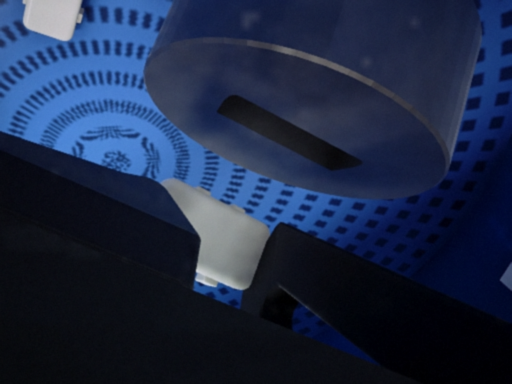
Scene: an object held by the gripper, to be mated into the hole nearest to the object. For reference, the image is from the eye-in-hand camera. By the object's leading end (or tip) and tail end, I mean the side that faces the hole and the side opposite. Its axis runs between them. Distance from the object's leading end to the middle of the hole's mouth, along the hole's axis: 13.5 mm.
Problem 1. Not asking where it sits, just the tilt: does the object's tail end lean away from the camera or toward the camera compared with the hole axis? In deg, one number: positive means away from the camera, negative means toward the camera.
0
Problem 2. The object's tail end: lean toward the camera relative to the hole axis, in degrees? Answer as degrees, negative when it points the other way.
0
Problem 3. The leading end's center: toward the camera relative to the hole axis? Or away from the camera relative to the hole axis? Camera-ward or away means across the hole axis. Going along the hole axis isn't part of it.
Away
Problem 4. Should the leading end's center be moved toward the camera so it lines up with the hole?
Yes
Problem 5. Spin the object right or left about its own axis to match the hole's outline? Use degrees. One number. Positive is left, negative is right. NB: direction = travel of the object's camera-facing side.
+7
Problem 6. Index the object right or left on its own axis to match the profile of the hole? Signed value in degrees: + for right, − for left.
-7
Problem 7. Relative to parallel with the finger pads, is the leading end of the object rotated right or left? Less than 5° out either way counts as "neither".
neither
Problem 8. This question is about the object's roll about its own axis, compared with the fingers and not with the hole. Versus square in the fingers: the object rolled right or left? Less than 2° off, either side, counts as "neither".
Right
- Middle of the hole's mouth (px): [289, 136]
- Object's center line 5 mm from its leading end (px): [208, 221]
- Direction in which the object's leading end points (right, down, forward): [0.34, -0.90, 0.27]
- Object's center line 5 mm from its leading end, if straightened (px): [209, 221]
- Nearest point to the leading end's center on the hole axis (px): [265, 203]
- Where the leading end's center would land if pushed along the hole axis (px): [241, 135]
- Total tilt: 1°
